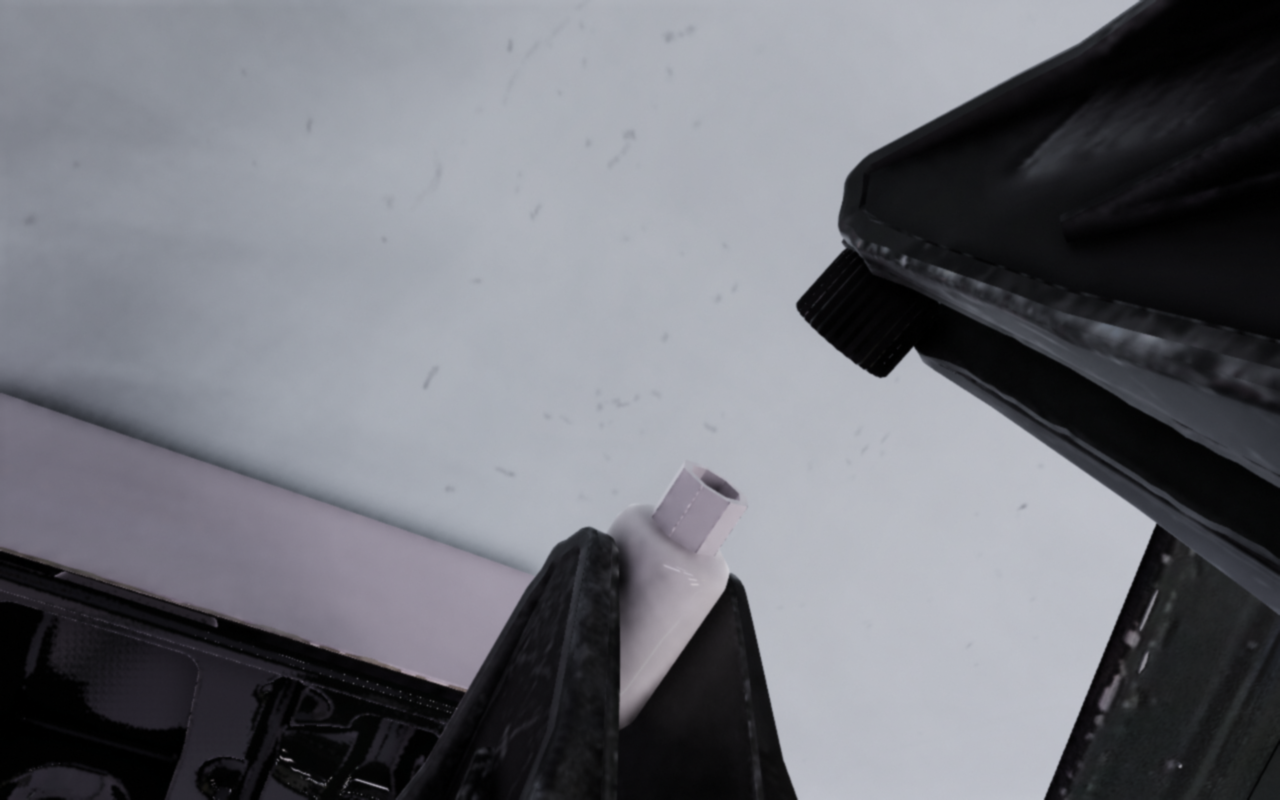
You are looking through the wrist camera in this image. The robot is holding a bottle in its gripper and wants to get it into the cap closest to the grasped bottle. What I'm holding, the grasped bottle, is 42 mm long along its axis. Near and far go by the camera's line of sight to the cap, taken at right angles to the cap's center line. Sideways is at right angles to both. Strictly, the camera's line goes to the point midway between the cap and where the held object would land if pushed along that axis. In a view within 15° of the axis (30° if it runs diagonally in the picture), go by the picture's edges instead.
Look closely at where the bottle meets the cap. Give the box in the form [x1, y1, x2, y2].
[470, 240, 900, 670]
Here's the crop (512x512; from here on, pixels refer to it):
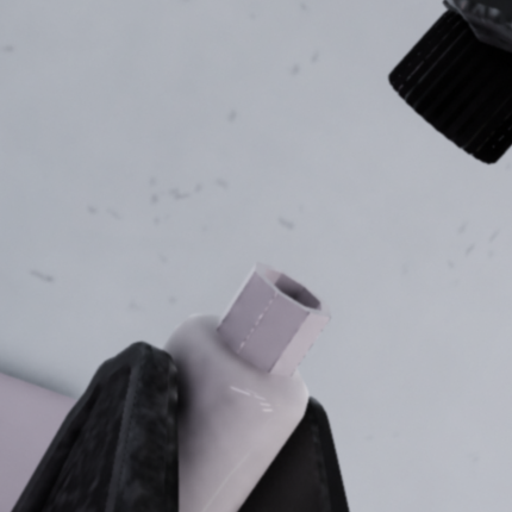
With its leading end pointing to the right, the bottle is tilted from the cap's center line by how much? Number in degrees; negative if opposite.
-8
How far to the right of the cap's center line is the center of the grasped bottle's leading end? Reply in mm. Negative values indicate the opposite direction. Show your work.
Leading end at (293, 289), cap at (439, 120)
Gap along the axis ≈ 27.7 mm
Pushed straight in, it lands at (441, 123)
Its miss has a component of 3.8 px to the right
Scale that way ≈ 8.69 px/mm
Offset = 3.8 / 8.69 = 0.4 mm
Answer: 0.4
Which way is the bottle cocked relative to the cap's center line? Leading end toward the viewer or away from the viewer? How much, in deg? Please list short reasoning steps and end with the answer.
Leading end at (293, 289)
20 mm back along its center line: (211, 411)
If it were straight, that would be at (200, 392)
The difference has a component of 8.6 px toward the viewer
At about 3.82 px/mm, that's 8.6 / 3.82 = 2.3 mm
Its tail end leans asin(2.3 / 20) = 7° that way, so its leading end points away from the viewer
Answer: 7° away
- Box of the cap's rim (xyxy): [394, 83, 484, 159]
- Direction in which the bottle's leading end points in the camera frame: [0.51, -0.83, -0.21]
